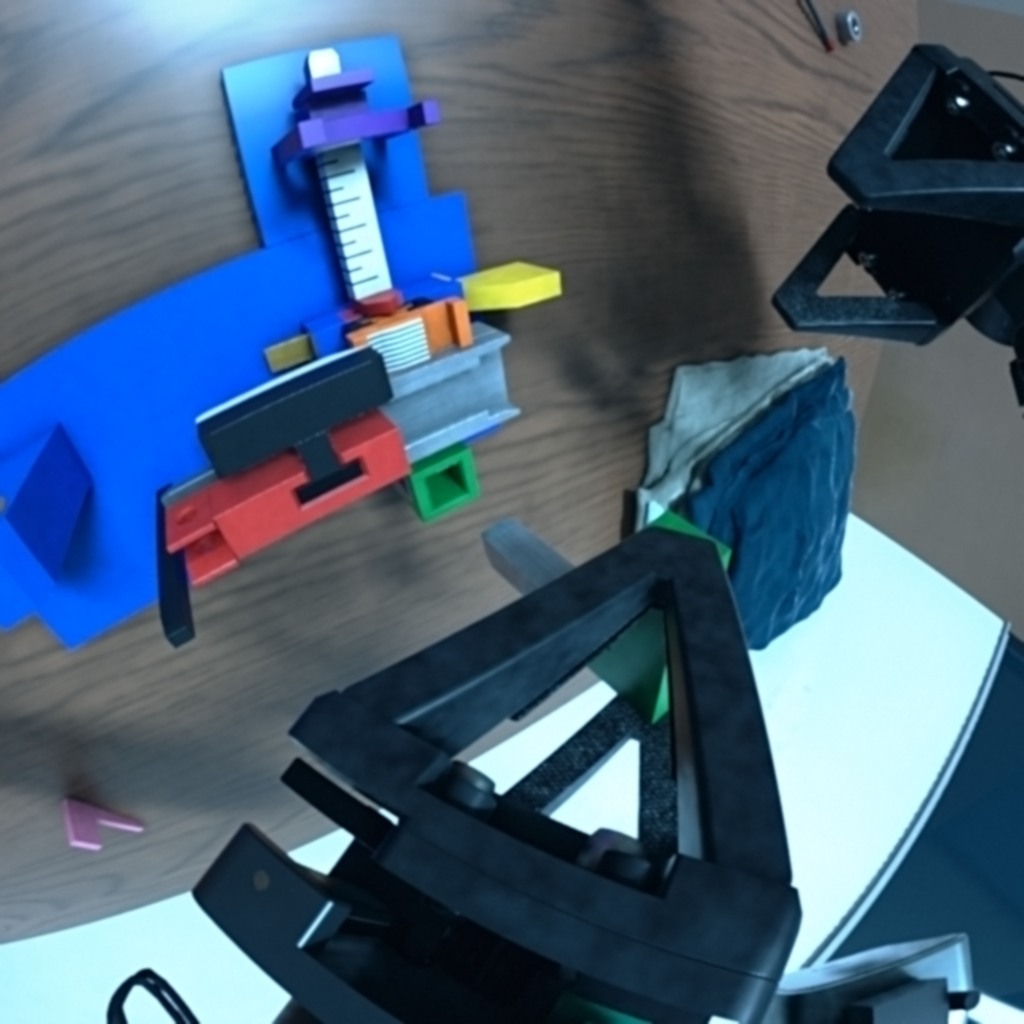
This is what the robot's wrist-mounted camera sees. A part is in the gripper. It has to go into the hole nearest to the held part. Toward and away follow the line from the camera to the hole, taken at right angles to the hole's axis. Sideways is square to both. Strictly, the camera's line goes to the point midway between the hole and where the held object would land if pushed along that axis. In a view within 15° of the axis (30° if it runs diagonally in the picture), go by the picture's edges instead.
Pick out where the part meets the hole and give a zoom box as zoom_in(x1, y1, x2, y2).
zoom_in(410, 380, 640, 610)
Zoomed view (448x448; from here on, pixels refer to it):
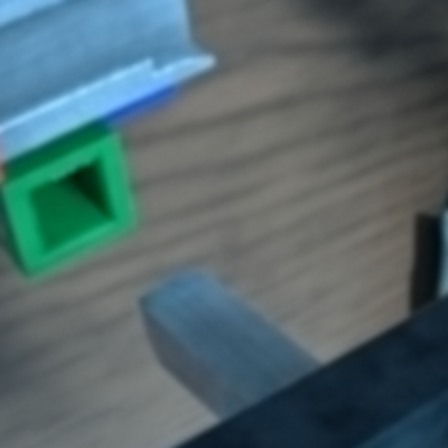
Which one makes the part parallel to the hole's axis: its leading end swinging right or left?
right
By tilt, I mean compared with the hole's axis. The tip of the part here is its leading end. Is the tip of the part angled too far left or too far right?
Too far left
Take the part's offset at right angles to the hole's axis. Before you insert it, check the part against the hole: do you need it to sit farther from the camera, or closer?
Closer
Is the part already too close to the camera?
No
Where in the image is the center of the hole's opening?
[72, 208]
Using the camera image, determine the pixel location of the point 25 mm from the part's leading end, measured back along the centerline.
[250, 377]
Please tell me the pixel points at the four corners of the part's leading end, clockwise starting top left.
[135, 297], [186, 266], [194, 310], [145, 341]
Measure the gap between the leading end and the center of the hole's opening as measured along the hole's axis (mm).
27.4 mm
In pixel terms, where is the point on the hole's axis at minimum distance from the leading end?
[142, 279]
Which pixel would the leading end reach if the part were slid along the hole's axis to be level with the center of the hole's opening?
[95, 233]
